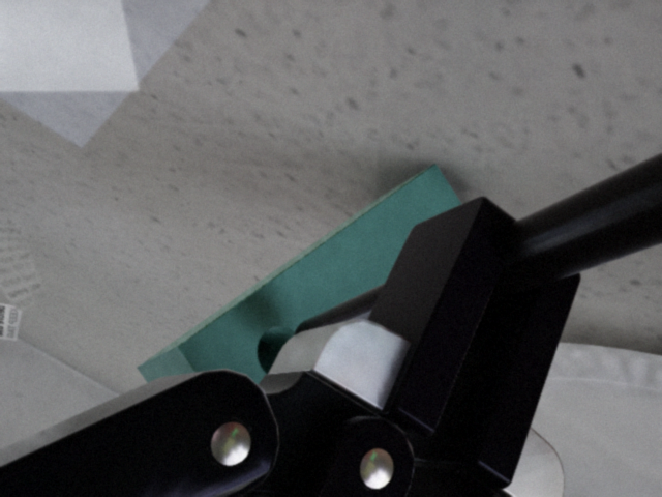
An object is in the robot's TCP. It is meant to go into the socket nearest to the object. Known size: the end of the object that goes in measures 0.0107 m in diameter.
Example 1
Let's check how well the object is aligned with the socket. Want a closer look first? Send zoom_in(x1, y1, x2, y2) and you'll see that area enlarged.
zoom_in(220, 280, 330, 390)
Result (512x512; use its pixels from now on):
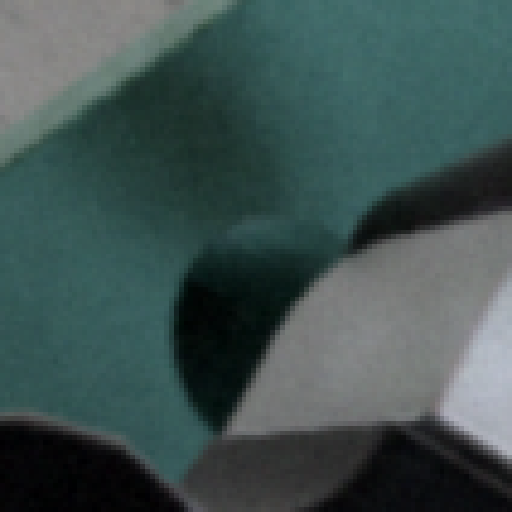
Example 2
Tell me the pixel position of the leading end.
(420, 290)
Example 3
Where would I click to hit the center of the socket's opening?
(286, 339)
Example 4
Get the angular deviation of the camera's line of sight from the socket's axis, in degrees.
28
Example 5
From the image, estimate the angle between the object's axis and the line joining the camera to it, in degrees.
30
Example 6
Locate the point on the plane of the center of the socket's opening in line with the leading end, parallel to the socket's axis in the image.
(321, 325)
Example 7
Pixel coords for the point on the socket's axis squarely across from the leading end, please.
(383, 304)
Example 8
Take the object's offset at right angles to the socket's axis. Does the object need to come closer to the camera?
Yes.
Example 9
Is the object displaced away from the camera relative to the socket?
Yes
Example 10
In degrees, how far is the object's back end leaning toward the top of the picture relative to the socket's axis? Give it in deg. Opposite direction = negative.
1
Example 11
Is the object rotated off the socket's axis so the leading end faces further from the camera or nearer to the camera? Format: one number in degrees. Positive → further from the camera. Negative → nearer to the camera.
1
